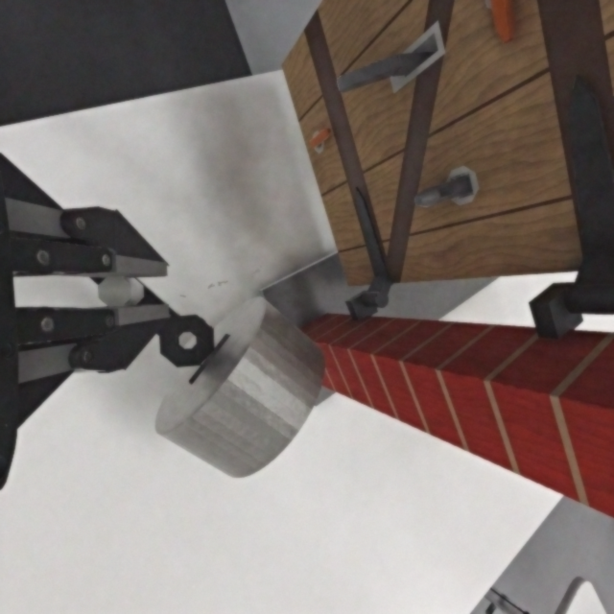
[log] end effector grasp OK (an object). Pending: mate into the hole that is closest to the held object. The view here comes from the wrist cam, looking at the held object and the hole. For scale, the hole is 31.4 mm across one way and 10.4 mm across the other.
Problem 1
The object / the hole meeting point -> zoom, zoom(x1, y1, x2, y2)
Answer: zoom(90, 260, 290, 460)
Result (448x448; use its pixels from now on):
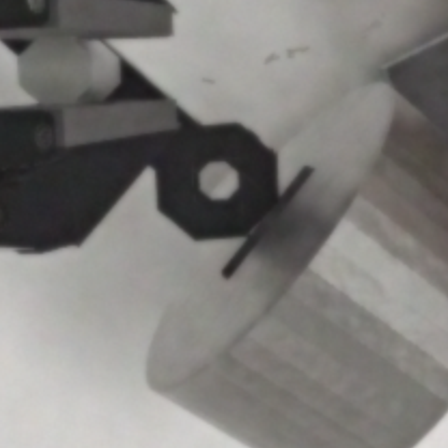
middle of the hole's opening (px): x=267, y=220
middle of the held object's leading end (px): x=262, y=217
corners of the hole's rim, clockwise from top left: x=304, y=165, x=315, y=168, x=227, y=281, x=220, y=272
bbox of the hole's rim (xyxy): [220, 165, 315, 281]
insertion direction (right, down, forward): [0.69, 0.63, 0.36]
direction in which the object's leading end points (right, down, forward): [0.71, 0.68, 0.18]
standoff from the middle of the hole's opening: 1.9 mm
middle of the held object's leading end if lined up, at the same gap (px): x=261, y=215
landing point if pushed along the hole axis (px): x=269, y=222
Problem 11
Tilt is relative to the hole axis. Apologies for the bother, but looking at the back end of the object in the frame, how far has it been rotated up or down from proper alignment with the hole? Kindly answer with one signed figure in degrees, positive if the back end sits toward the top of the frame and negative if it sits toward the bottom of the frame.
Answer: +4°
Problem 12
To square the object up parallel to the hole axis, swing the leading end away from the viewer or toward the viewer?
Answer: away
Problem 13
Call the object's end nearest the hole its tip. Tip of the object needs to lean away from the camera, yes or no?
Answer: Yes
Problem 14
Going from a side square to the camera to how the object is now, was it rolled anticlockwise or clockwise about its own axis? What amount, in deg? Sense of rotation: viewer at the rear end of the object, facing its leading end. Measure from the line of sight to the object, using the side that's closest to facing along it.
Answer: 10° clockwise
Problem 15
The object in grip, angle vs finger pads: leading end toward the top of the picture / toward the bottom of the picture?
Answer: down
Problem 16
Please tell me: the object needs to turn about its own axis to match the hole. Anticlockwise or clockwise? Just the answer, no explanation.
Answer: anticlockwise
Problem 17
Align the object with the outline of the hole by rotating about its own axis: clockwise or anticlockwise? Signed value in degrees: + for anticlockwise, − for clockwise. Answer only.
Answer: 11
